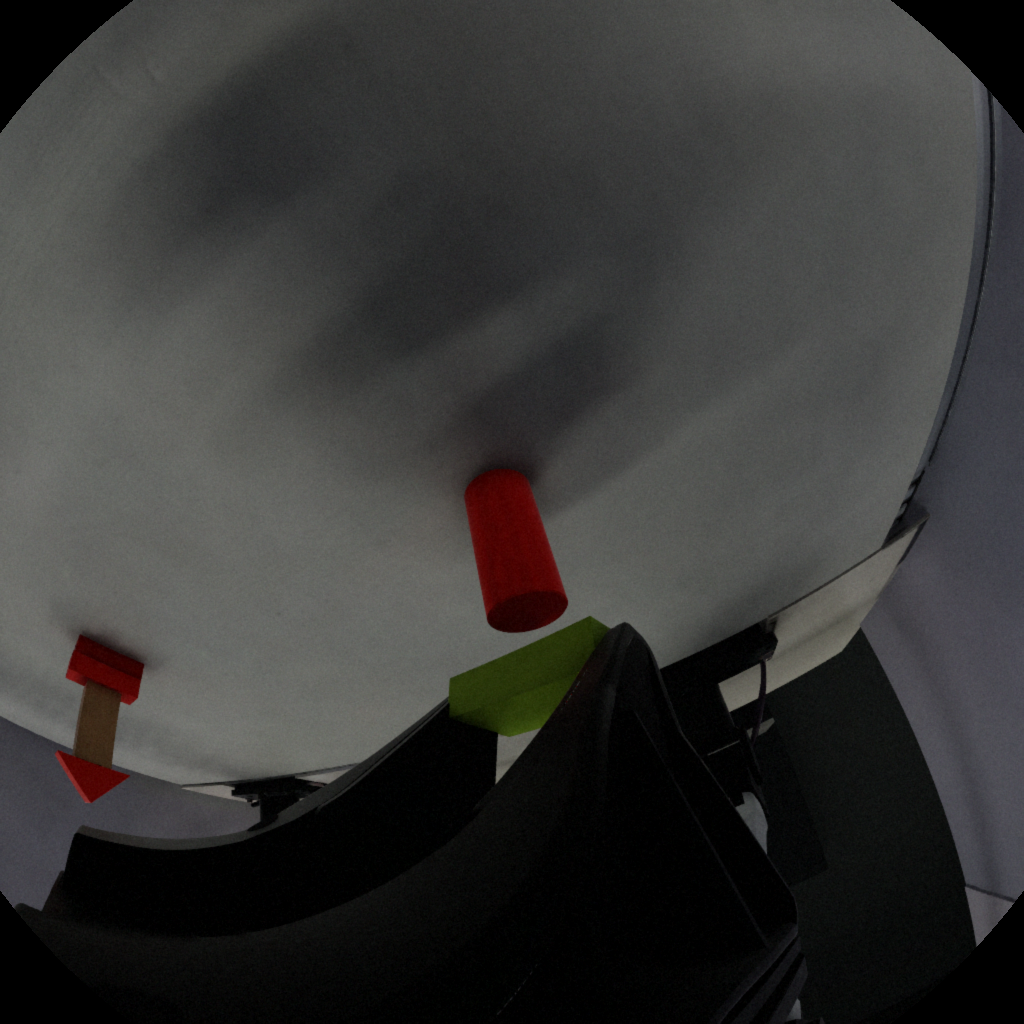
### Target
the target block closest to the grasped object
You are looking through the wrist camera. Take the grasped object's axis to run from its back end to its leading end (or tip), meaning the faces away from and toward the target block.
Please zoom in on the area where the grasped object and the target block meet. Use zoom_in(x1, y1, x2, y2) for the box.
zoom_in(380, 480, 720, 820)
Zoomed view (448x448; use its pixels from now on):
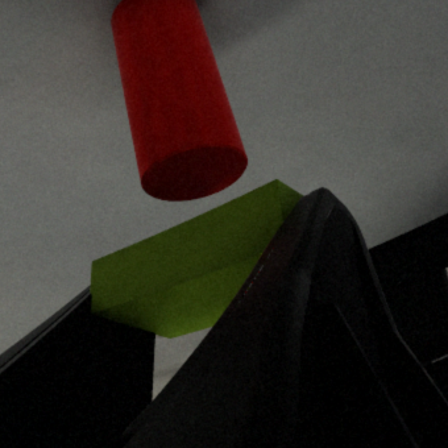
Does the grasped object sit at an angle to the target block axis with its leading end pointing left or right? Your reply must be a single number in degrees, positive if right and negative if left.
9.8
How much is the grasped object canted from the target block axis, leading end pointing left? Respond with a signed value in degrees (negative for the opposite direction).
-9.8
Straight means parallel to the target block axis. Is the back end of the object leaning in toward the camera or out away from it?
toward
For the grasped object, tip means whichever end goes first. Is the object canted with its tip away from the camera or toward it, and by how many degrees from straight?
Tip away from the camera, 5.2°
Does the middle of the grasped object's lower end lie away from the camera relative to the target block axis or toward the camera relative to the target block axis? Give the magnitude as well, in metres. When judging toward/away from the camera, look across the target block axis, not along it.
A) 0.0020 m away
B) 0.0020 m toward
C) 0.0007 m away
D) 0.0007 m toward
A
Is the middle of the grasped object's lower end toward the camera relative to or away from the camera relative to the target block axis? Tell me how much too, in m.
away, 0.0020 m
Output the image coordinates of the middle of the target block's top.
(195, 176)
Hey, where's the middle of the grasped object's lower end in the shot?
(214, 245)
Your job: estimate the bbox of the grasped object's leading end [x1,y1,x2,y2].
[90, 177, 345, 290]
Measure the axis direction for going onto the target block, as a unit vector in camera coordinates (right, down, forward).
[-0.20, -0.72, 0.66]
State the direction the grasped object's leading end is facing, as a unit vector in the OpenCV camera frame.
[-0.02, -0.70, 0.72]
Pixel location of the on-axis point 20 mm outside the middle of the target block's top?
(216, 257)
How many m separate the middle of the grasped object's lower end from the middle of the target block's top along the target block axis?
0.0164 m
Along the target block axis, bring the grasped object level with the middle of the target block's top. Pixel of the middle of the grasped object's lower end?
(197, 179)
